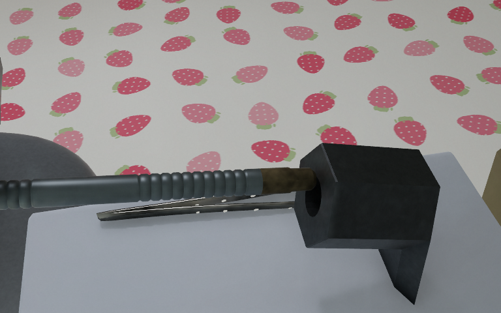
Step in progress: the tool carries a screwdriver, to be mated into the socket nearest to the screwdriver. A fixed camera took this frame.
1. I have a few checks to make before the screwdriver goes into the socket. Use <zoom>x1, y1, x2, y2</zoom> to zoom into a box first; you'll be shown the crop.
<zoom>230, 110, 370, 250</zoom>
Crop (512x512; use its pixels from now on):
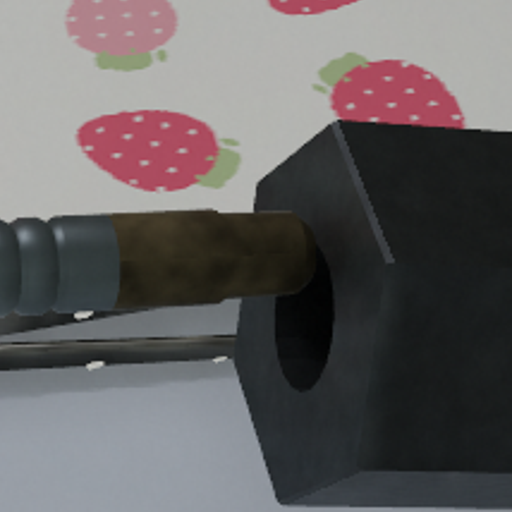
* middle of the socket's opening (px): (303, 315)
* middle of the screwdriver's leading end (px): (305, 251)
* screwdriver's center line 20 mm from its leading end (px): (83, 263)
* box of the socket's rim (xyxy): [274, 240, 334, 391]
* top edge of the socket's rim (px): (306, 239)
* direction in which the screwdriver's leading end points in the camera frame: [0.96, -0.04, 0.26]
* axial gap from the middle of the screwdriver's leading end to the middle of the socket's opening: 1.4 mm
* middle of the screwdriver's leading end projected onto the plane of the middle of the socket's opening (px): (320, 252)
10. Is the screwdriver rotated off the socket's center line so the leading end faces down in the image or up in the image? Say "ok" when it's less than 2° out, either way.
up
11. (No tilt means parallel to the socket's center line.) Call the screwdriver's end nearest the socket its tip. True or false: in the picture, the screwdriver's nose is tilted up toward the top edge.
True
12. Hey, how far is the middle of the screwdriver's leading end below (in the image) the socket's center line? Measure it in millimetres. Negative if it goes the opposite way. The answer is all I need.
-5.6
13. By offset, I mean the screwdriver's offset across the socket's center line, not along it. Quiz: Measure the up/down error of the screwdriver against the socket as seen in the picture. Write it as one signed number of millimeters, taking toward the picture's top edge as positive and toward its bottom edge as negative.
+5.6 mm
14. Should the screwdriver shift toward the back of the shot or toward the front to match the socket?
Toward the back
